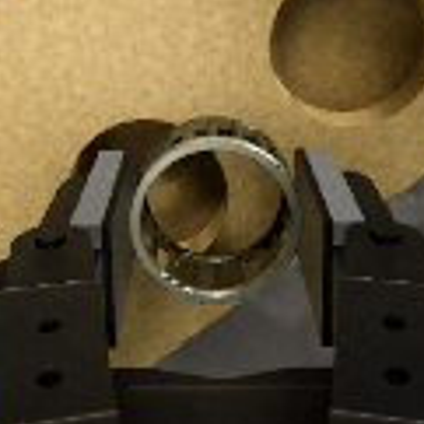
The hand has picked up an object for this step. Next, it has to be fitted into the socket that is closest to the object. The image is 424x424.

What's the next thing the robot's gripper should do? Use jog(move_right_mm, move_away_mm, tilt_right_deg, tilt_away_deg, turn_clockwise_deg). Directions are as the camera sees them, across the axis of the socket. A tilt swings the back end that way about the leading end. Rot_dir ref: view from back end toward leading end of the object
jog(-14.3, 3.3, 0, 3, 0)
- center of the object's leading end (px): [214, 191]
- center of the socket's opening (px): [147, 196]
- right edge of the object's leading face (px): [291, 198]
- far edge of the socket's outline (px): [141, 270]
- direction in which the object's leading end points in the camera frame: [0.02, -0.14, 0.99]
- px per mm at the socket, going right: 4.6
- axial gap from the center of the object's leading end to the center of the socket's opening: 2 mm
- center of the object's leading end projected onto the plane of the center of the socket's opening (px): [214, 188]
